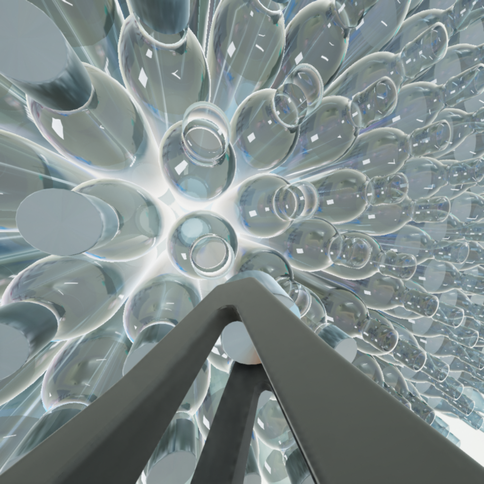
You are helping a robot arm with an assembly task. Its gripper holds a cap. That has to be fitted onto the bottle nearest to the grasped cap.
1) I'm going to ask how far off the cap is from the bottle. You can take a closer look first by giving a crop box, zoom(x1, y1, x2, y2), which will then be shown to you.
zoom(160, 210, 330, 380)
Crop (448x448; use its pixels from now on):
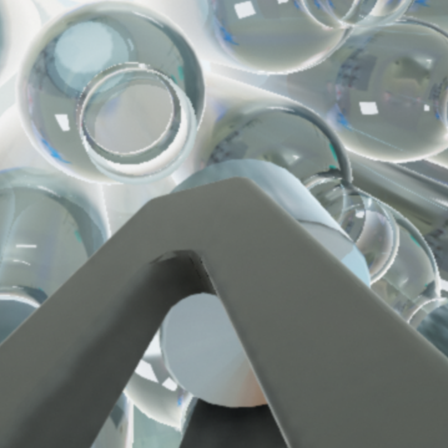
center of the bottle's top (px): x=142, y=130
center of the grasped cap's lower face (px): x=233, y=238
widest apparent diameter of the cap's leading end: 176 px
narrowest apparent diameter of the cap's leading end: 141 px
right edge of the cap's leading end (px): x=313, y=229
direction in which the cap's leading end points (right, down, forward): [-0.25, -0.28, 0.93]
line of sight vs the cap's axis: 40 degrees
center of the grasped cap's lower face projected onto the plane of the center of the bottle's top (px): x=186, y=176
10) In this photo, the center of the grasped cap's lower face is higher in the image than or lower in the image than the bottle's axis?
lower
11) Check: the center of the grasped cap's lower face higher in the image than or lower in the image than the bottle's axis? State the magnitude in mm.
11.4 mm lower
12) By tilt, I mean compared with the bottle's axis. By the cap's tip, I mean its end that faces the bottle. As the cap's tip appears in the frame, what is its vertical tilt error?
Tip tilted up
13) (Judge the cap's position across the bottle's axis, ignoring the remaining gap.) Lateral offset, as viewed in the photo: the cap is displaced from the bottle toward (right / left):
Right
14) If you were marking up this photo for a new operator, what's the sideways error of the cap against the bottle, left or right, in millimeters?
Right, 9.6 mm
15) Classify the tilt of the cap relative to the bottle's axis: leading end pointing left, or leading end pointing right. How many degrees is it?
4 degrees right
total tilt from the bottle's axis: 9 degrees
